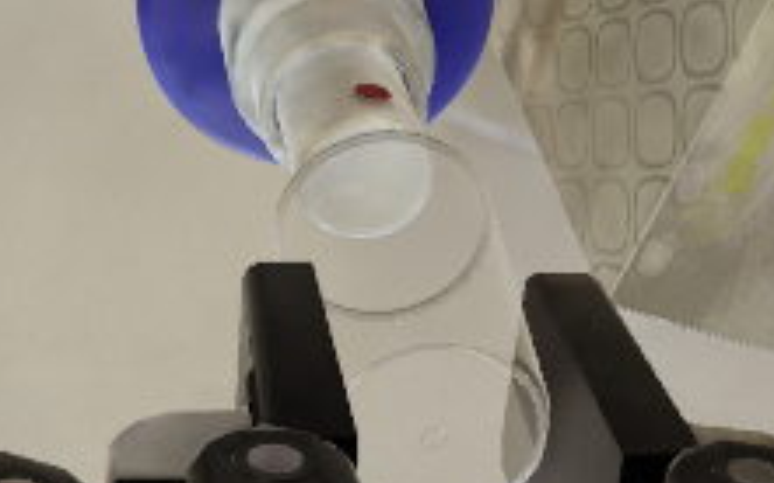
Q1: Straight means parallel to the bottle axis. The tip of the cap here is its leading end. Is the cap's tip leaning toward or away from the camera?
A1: It's leaning toward the camera.

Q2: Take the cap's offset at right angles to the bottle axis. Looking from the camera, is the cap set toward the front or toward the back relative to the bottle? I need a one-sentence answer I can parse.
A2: It is set toward the front.
